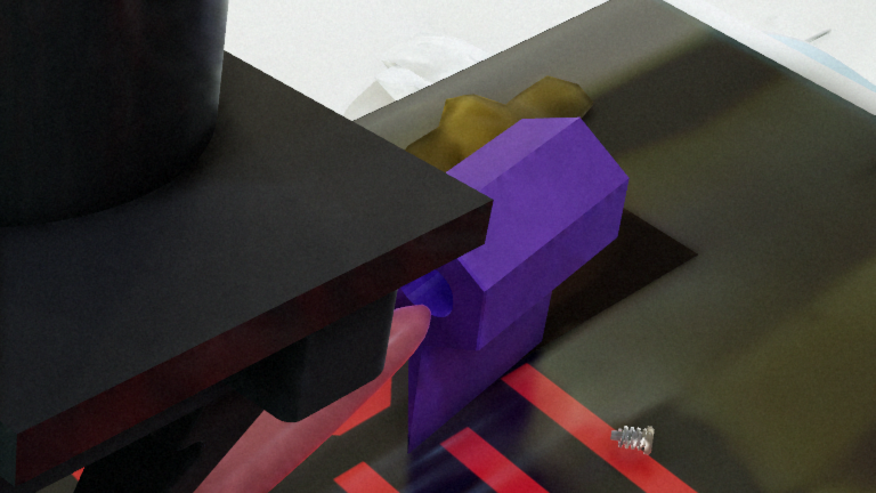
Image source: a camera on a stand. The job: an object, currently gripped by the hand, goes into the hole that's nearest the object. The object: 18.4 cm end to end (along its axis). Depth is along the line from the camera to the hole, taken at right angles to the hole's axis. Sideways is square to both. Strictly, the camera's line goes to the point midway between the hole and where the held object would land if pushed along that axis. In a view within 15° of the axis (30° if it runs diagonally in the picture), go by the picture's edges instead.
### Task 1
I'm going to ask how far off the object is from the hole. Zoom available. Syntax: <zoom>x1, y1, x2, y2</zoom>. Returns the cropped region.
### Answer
<zoom>360, 220, 500, 360</zoom>
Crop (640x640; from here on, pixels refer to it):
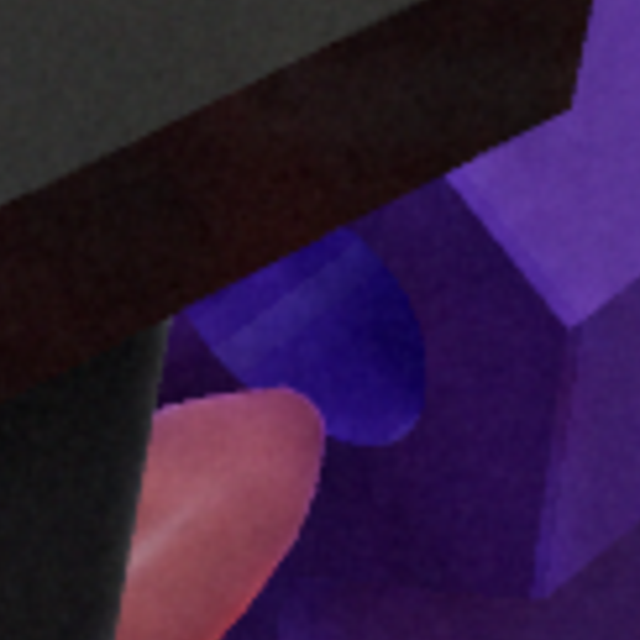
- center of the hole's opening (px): (297, 309)
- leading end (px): (299, 414)
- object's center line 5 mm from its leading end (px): (212, 489)
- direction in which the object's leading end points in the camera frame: [0.65, -0.54, 0.54]
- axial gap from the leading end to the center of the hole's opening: 2 mm
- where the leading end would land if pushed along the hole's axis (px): (342, 382)
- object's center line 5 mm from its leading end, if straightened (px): (213, 481)
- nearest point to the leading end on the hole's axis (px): (255, 341)

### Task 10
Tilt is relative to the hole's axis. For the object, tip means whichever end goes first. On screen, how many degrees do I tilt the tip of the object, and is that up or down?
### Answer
3°, down

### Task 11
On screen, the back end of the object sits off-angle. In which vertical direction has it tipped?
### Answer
Down

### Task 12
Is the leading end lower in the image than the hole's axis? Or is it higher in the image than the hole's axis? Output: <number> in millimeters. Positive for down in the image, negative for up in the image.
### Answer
3

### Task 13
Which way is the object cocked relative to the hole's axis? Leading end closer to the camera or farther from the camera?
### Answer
closer

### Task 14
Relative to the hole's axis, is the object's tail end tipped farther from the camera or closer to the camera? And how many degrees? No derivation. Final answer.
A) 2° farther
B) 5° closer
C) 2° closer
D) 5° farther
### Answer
D
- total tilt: 6°
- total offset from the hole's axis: 3 mm
